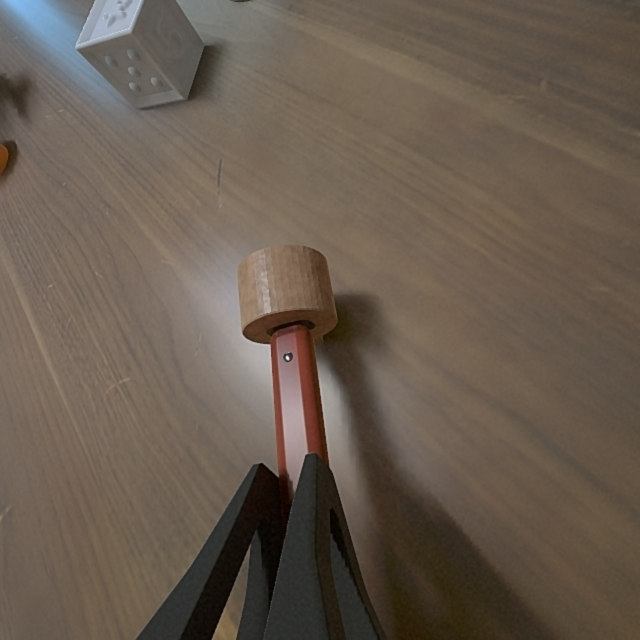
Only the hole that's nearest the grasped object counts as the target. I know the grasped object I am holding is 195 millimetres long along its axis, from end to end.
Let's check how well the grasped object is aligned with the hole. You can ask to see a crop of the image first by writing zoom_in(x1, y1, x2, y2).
zoom_in(150, 300, 390, 540)
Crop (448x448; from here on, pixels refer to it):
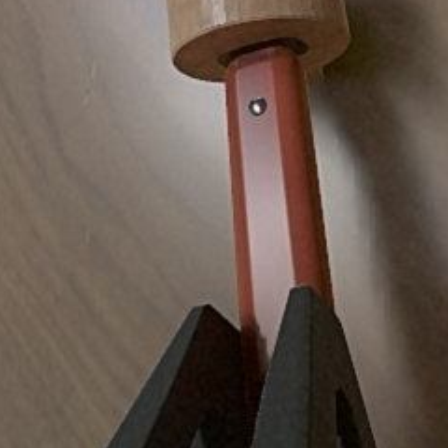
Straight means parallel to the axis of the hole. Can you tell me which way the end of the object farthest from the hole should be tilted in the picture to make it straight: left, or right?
Right
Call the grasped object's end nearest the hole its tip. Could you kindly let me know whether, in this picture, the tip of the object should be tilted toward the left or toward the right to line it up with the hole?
The tip should be tilted toward the left.
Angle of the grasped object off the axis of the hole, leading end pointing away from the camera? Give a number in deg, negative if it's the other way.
6
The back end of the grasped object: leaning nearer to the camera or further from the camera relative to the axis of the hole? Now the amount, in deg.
nearer, 6°
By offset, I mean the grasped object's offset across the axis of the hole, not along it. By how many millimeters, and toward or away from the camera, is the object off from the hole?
2.3 mm toward the camera.
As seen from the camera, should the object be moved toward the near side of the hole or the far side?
far
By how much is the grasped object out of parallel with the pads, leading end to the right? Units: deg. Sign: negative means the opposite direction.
0
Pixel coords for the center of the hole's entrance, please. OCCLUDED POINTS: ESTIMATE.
(262, 54)
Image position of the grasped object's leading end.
(263, 55)
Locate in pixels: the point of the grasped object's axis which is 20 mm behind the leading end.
(271, 141)
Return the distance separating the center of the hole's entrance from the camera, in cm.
15.4 cm
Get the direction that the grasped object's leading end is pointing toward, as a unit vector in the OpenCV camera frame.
[-0.12, -0.88, 0.46]
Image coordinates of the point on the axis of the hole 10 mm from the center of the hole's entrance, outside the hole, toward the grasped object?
(268, 97)
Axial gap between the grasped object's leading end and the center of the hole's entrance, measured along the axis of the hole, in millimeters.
1.1 mm
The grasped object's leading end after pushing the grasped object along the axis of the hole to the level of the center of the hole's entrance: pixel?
(262, 50)
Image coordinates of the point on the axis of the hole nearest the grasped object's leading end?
(263, 58)
